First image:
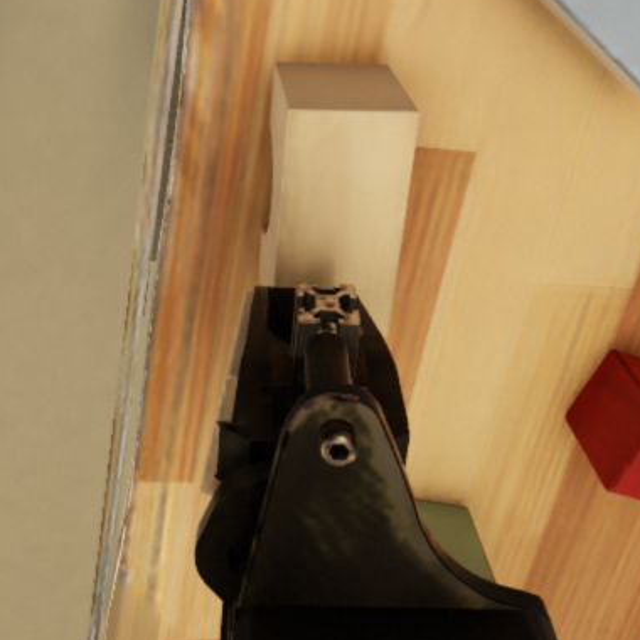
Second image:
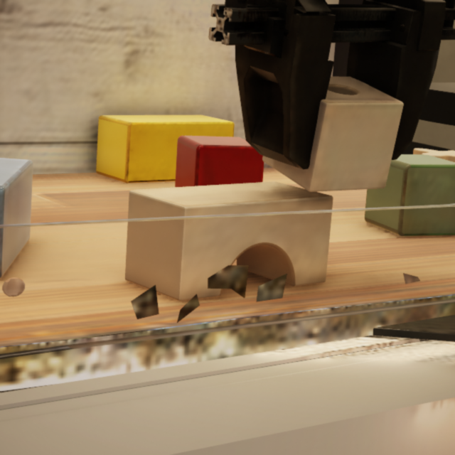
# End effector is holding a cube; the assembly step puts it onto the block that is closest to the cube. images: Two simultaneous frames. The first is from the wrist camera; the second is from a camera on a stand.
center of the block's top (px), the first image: (341, 232)
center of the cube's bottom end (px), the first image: (294, 356)
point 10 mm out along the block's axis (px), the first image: (350, 258)
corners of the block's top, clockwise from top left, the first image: (287, 109), (422, 111), (388, 339), (267, 343)
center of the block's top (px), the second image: (233, 192)
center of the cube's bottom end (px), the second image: (323, 175)
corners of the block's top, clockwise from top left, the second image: (127, 189), (275, 180), (335, 195), (185, 206)
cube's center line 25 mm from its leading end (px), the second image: (337, 100)
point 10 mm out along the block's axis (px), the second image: (235, 161)
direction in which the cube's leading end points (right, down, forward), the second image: [-0.15, 0.92, 0.35]
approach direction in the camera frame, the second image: [-0.07, 0.98, 0.19]
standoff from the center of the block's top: 6.0 mm
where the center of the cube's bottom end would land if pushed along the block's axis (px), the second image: (321, 193)
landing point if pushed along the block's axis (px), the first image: (290, 338)
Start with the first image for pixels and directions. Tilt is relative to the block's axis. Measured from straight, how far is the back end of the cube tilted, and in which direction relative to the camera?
5°, toward the camera
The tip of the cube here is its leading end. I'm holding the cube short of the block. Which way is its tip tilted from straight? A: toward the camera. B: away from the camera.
B
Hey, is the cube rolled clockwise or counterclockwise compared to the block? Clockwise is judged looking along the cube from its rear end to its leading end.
clockwise
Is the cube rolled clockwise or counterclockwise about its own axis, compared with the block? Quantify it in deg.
clockwise, 8 degrees
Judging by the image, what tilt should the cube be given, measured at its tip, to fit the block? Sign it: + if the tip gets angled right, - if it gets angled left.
-10°
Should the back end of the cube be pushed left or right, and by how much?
Right, 10°
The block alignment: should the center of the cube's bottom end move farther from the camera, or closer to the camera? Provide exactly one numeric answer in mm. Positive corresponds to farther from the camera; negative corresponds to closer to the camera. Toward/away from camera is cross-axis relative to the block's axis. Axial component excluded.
-25.4
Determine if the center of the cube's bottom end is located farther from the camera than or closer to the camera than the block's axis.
farther
